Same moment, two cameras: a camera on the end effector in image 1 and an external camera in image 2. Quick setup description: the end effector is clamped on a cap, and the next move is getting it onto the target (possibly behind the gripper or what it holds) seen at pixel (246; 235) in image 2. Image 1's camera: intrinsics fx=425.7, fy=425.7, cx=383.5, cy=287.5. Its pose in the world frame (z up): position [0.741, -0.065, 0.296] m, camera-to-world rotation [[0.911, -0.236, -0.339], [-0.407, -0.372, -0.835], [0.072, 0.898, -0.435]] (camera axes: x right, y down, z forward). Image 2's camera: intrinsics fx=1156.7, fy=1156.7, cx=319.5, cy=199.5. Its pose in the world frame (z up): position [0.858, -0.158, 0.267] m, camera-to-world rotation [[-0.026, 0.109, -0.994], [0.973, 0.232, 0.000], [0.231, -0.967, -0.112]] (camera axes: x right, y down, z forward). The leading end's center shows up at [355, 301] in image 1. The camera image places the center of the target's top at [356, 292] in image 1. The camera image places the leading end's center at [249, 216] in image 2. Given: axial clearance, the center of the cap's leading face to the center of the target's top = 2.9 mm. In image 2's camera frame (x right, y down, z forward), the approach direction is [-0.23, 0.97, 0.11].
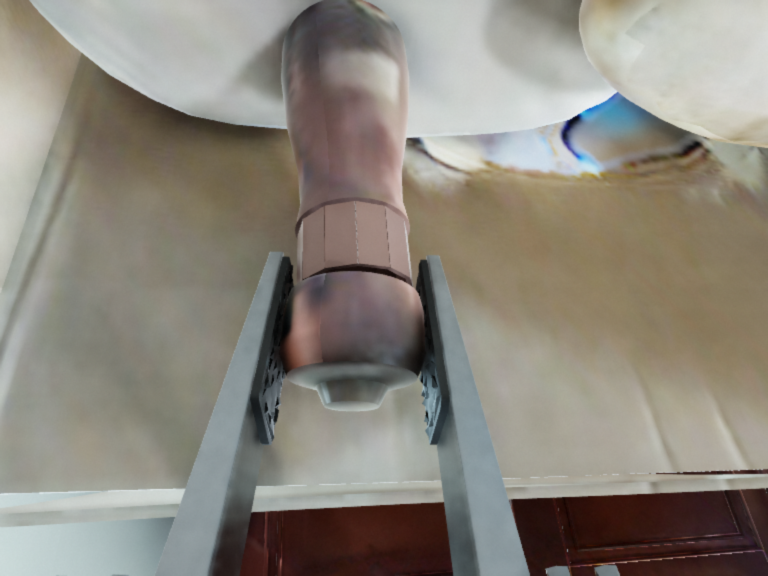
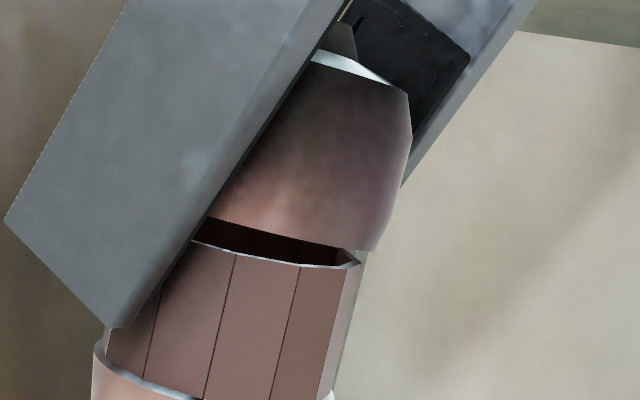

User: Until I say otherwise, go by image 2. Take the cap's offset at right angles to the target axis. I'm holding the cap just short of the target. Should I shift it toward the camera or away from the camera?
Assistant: I should shift it toward the camera.

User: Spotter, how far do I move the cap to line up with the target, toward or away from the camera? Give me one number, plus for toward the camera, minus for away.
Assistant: +0.6 mm

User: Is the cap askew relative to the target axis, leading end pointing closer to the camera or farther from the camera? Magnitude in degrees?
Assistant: Closer, 4°

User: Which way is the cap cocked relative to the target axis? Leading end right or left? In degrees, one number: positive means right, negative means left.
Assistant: -2

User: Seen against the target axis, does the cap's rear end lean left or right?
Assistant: Right

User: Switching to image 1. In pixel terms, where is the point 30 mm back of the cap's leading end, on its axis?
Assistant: [351, 404]

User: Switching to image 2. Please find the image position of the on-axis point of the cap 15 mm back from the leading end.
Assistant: [275, 117]

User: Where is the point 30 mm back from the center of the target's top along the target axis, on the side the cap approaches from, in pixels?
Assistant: [292, 34]

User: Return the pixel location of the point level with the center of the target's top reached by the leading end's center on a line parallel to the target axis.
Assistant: [245, 234]

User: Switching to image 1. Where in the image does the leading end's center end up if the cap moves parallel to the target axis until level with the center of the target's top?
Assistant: [354, 292]
